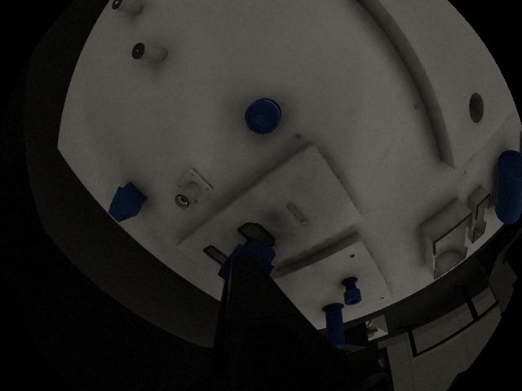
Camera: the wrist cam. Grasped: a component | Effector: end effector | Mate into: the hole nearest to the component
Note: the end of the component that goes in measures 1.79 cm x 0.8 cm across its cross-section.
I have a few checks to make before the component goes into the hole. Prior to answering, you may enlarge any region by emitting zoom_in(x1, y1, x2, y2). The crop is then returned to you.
zoom_in(210, 190, 310, 290)
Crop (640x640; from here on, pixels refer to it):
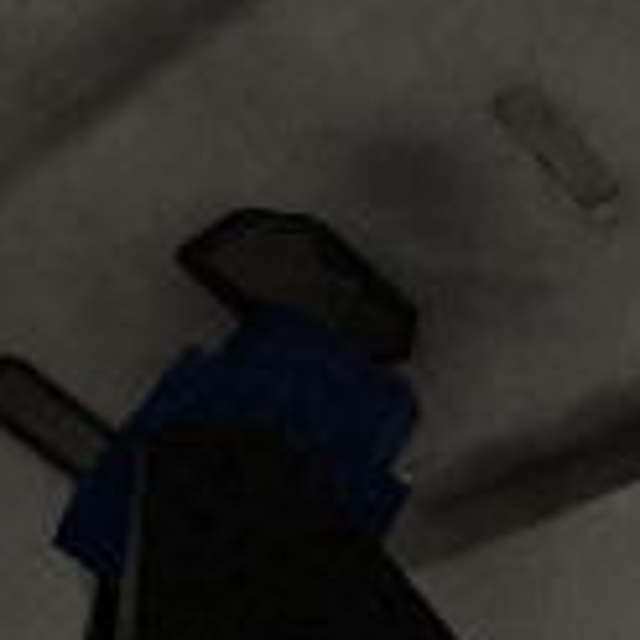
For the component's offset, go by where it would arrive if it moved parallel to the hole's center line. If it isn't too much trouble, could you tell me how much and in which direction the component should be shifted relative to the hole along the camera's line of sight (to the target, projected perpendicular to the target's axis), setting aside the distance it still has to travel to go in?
3 mm toward the camera
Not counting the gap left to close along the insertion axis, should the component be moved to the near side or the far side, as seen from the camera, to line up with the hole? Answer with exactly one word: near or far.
near
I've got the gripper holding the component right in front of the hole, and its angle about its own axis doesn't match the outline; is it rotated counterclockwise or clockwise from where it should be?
It's rotated 24° counterclockwise from where it should be.
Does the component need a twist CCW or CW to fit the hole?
It needs a 24° twist CW.
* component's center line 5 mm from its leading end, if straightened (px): [327, 408]
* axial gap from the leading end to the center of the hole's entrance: 5 mm
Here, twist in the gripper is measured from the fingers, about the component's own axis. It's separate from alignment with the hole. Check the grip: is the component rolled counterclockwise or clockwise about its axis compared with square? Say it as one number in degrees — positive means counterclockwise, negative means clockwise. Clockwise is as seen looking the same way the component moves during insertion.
-2
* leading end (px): [334, 366]
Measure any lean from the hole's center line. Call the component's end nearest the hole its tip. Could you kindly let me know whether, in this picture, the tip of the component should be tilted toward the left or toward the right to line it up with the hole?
The tip should be tilted toward the left.
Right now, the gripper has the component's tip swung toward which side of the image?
Right
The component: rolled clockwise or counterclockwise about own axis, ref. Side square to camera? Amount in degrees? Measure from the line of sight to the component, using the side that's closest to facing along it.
clockwise, 1°
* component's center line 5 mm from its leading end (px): [309, 403]
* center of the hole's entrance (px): [308, 298]
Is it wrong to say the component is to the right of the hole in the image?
No
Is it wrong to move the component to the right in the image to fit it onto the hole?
Yes
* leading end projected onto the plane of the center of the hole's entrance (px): [341, 324]
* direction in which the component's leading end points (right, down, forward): [0.43, -0.45, 0.78]
